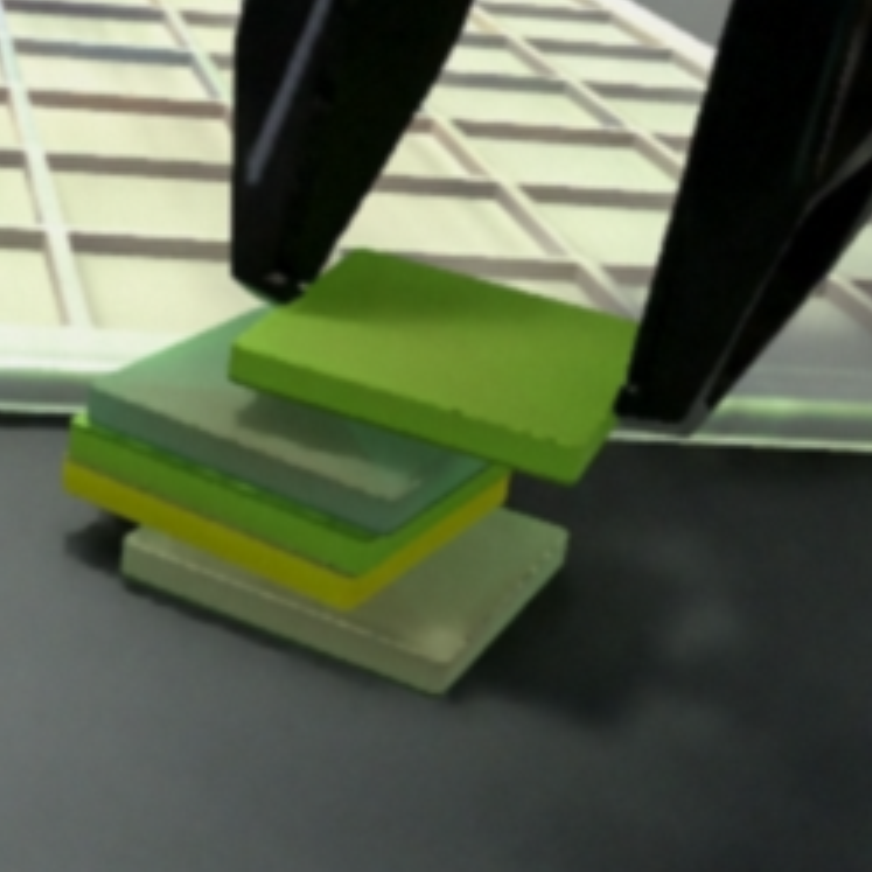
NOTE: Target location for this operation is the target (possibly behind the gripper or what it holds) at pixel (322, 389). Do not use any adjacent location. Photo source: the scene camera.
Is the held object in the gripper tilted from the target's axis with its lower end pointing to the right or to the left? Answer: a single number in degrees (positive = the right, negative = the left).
0

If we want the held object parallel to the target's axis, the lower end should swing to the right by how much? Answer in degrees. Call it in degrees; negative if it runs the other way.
0

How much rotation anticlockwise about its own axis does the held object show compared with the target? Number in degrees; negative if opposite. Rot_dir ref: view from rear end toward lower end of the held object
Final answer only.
+8

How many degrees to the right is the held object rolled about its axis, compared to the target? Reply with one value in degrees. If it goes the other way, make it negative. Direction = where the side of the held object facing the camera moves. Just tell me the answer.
+8

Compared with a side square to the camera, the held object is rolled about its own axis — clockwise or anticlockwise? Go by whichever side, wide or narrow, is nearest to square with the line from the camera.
clockwise

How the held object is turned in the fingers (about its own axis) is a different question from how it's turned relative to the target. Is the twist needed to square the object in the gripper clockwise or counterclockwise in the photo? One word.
clockwise

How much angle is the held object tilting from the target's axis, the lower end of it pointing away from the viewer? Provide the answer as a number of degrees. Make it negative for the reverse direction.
+2

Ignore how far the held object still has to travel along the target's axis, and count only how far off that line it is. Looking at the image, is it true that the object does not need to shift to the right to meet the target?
Yes

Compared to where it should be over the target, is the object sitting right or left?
right

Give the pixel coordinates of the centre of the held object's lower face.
(450, 373)

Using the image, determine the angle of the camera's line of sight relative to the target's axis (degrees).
68°

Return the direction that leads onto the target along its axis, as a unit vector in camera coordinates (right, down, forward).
[-0.10, 0.94, 0.33]

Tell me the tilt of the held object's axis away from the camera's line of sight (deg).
67°

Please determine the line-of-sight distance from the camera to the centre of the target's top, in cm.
15.2 cm

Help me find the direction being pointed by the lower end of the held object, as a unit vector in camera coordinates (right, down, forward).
[-0.10, 0.93, 0.36]

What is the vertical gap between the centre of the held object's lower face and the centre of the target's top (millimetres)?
2.9 mm

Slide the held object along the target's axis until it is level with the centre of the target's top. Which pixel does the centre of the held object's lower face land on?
(444, 408)
